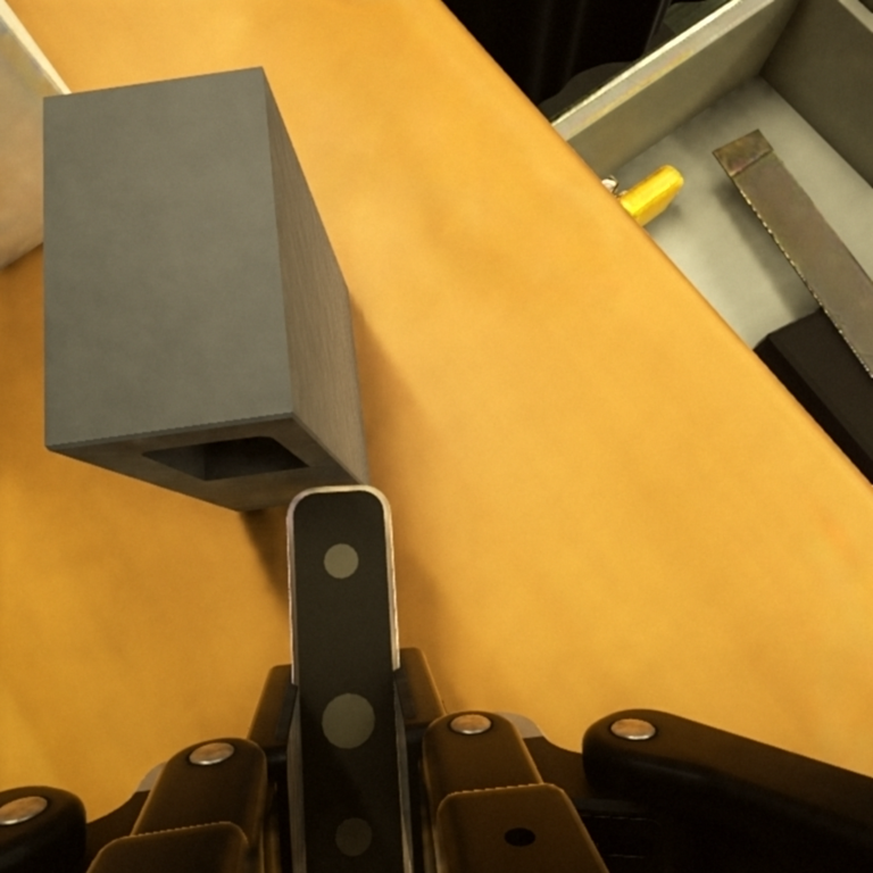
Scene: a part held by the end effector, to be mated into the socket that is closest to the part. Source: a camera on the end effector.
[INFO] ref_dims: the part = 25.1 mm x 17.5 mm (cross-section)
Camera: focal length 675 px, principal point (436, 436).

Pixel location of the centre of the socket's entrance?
(233, 460)
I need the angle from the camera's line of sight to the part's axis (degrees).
86 degrees
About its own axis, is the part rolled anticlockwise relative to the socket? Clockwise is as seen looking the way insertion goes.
no
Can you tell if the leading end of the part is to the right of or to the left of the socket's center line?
right
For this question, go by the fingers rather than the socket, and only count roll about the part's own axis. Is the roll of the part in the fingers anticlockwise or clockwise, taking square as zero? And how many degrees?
0 degrees
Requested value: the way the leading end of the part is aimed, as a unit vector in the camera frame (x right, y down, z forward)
[-0.07, -0.99, 0.14]
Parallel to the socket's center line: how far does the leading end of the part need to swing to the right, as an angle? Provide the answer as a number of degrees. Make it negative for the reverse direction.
-3
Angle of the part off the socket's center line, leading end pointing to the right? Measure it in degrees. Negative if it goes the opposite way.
3
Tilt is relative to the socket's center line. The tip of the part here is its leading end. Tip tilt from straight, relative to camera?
6° toward the camera.
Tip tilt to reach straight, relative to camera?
6° away from the camera.
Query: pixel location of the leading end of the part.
(339, 489)
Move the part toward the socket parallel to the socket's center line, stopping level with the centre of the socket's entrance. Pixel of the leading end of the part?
(337, 471)
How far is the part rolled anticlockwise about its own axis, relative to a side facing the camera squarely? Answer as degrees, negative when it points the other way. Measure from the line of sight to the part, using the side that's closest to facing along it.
1
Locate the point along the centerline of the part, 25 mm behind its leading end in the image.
(345, 627)
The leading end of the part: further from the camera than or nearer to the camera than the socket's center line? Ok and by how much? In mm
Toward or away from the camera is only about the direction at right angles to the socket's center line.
further, 17 mm
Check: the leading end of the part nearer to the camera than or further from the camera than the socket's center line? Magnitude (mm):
further, 17 mm
